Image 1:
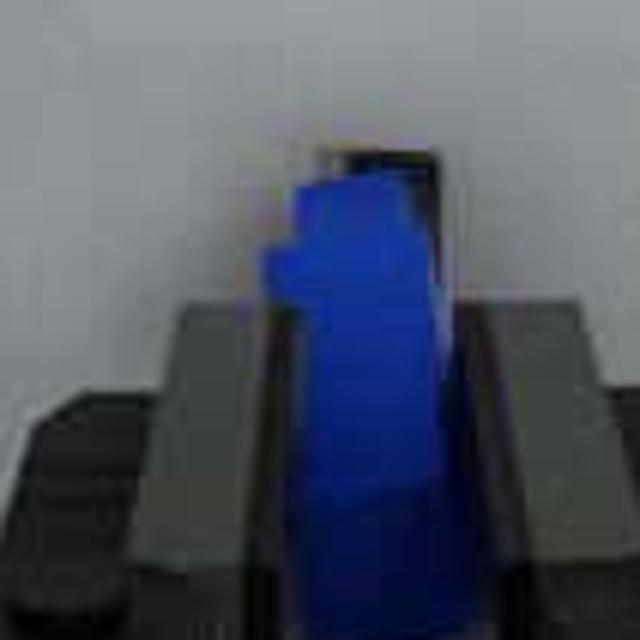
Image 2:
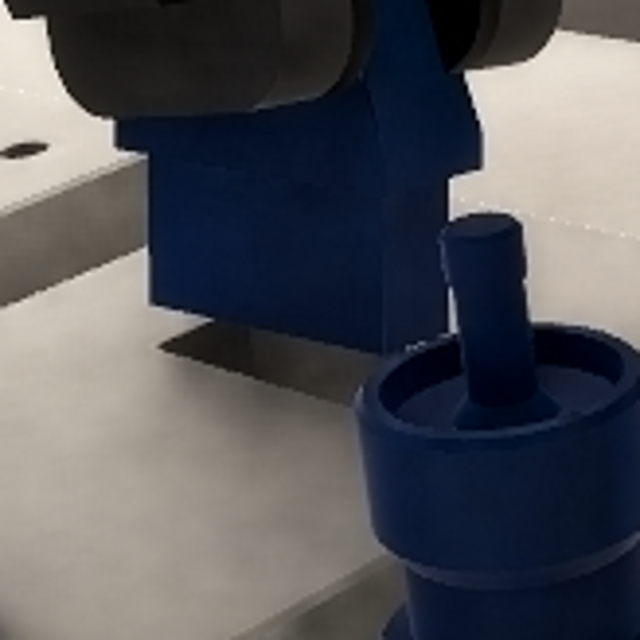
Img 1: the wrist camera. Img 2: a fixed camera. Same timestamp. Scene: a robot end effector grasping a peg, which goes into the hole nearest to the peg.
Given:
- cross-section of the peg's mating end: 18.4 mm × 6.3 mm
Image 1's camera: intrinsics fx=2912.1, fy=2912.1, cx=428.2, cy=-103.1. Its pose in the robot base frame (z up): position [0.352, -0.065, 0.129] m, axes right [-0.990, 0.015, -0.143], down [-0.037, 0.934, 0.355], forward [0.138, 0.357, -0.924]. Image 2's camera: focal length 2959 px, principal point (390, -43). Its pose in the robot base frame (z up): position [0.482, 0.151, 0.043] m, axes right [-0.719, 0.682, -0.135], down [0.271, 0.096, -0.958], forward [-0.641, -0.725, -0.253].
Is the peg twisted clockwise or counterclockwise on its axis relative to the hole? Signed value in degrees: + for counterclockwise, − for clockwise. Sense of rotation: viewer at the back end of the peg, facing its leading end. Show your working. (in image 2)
Across its leading end, its midline runs from (183, 293) to (417, 344)
Matched to the hole, that would run from (199, 289) to (401, 349)
So it's rolled about 9° counterclockwise
So: 9
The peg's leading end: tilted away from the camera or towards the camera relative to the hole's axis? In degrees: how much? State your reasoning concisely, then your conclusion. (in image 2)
If it were straight, the peg would be seen about 69° from end-on
It's seen about 74° from end-on
Its back end leans 74 - 69 = 5° away from the camera, so its leading end points towards the camera
So: 5° towards
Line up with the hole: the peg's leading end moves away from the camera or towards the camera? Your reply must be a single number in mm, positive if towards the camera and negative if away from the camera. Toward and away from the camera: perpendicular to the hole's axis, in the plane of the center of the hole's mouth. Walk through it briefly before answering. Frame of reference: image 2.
Image 2: leading end at (296, 318), hole at (303, 354)
Image 1: leading end at (375, 312), hole at (379, 296)
Let g be the gap along the axis, d the offset away from image 2's camera, and s the offset to the right in image 2
s ≈ 0.0 mm
In image 2 it looks 2.2 mm out along the axis: 0.93 g + 0.38 d = 2.2
In image 1 it looks 1.0 mm out along the axis: 0.5 g - 0.81 d + 0.31 s = 1.0
Solving: g = 2.3 mm, d = 0.2 mm
So: 0.2
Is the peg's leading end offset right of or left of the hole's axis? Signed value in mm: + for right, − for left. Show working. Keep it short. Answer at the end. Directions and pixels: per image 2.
Leading end at (296, 318), hole at (303, 354)
Gap along the axis ≈ 2.3 mm
Pushed straight in, it lands at (302, 353)
Its miss has a component of 0.7 px left
Scale that way ≈ 16.65 px/mm
Offset = 0.7 / 16.65 = 0.0 mm
So: 0.0
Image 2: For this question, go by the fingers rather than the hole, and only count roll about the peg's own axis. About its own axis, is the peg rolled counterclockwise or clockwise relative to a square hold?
counterclockwise
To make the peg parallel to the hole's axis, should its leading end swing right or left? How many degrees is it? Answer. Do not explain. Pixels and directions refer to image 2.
8° right
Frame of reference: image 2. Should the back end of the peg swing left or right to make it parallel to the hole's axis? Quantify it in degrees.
8° left
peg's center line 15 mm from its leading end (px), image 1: (377, 448)
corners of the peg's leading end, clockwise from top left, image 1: (295, 185), (401, 168), (452, 434), (350, 450)
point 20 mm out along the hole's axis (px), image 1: (321, 474)
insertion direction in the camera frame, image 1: [0.14, -0.35, 0.92]
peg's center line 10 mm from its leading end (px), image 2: (295, 156)
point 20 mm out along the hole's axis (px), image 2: (254, 40)
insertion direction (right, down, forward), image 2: [0.13, 0.96, 0.25]
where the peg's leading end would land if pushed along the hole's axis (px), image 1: (381, 293)
